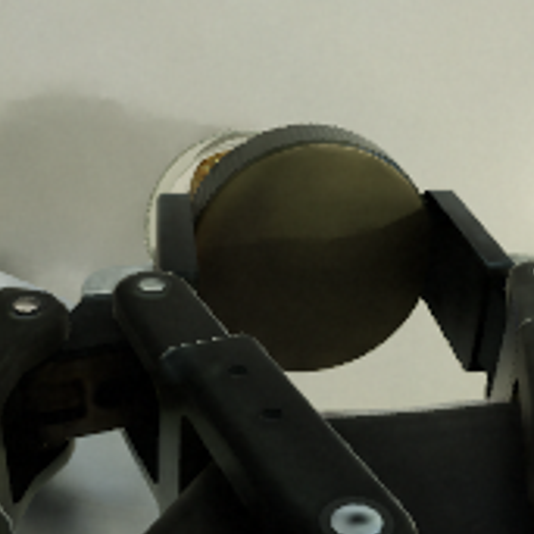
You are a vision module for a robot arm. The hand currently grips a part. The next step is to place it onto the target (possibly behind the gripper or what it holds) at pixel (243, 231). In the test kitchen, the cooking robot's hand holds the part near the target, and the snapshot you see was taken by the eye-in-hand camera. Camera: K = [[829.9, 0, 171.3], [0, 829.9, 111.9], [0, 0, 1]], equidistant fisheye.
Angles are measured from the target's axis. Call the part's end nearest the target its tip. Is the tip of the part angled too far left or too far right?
Too far left

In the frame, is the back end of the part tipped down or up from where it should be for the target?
down

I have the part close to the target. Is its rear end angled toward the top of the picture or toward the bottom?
Bottom

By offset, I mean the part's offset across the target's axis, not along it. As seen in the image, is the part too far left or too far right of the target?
Too far right
